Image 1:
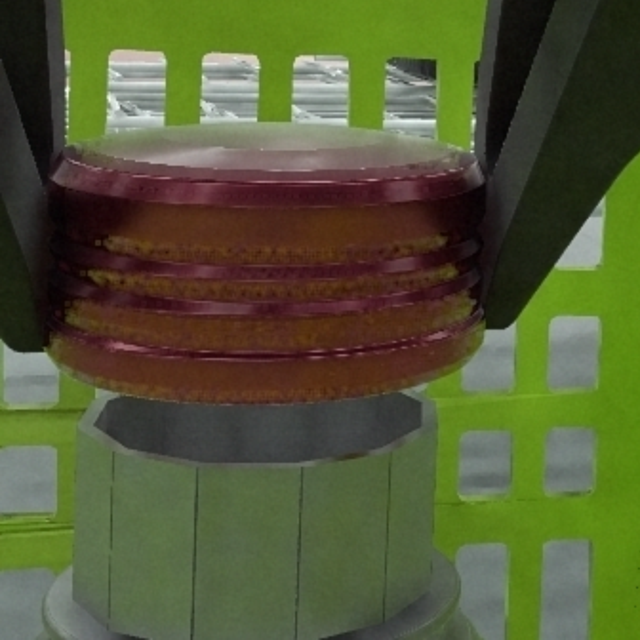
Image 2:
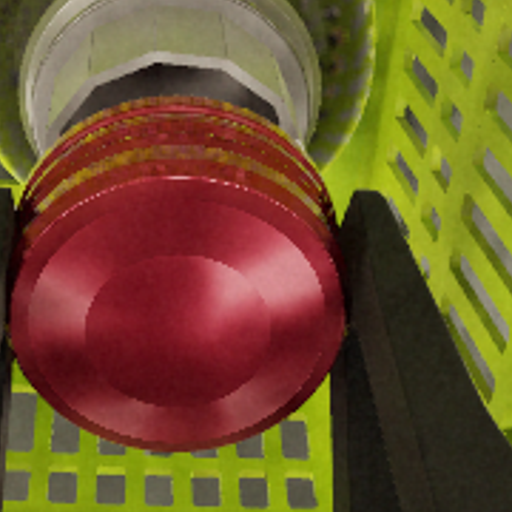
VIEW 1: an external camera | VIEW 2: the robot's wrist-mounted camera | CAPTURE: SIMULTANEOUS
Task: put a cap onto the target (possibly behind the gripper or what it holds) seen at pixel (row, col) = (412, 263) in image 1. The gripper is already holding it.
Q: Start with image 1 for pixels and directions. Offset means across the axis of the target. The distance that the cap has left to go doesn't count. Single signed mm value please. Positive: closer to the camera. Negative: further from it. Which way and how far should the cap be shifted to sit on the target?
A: -4.6
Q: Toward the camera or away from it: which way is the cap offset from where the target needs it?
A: Toward
